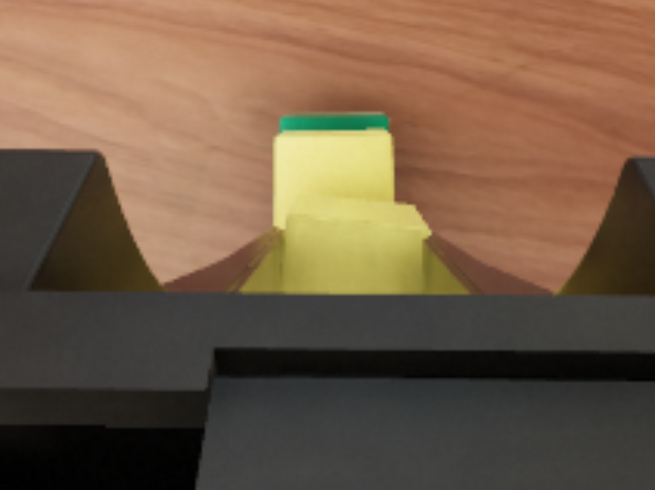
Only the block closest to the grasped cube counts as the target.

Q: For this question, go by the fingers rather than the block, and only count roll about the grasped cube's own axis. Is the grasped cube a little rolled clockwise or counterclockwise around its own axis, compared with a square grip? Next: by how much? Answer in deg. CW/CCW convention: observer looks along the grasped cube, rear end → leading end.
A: 5° clockwise

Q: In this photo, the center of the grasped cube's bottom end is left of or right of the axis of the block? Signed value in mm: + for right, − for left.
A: 3

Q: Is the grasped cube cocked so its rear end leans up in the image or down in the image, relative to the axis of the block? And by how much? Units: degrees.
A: 1° down

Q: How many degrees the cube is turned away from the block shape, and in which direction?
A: 7° clockwise

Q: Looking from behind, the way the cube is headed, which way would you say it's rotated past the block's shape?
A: Clockwise.

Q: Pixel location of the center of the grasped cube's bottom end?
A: (348, 267)

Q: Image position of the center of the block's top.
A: (335, 270)

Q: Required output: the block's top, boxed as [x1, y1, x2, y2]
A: [272, 133, 403, 421]

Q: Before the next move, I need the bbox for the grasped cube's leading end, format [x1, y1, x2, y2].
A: [279, 191, 415, 348]

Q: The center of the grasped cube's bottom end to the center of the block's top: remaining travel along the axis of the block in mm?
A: Hard to tell from nearly end-on: about 0 to 8 mm. A side view would help.

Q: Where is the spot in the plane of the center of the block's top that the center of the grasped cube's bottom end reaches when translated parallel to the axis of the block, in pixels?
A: (348, 266)
